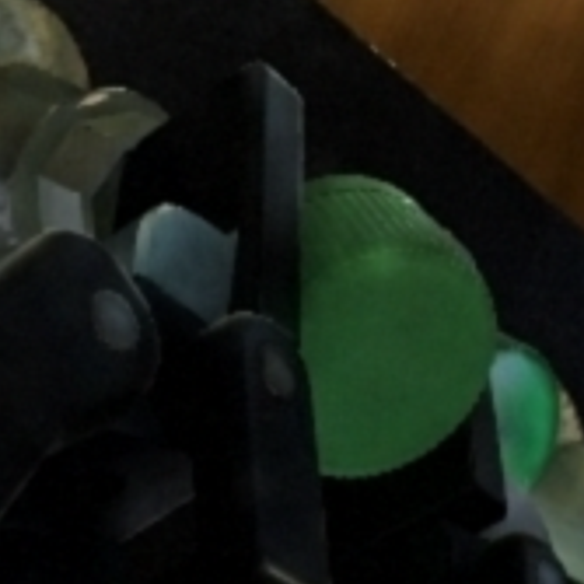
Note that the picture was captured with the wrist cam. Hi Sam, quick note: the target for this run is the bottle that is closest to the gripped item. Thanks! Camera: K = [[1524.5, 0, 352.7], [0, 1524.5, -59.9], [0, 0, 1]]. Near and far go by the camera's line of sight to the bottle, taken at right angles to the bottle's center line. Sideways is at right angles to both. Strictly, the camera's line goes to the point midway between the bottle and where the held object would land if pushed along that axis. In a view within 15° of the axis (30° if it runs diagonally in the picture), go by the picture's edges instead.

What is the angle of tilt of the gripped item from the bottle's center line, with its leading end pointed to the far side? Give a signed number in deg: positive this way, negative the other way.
8

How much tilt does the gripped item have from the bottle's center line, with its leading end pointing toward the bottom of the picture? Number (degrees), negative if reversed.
-16

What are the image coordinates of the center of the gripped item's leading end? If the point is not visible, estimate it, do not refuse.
(325, 288)

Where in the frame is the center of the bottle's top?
(153, 210)

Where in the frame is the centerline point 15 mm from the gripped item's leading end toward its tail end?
(379, 362)

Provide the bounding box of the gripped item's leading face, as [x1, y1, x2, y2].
[206, 175, 437, 398]

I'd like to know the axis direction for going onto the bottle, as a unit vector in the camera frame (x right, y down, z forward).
[-0.60, -0.09, 0.80]

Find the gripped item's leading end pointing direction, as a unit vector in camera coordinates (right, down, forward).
[-0.37, -0.28, 0.89]

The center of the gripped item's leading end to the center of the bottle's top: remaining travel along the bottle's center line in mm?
36.8 mm

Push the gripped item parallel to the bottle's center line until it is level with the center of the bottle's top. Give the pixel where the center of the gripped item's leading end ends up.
(153, 209)
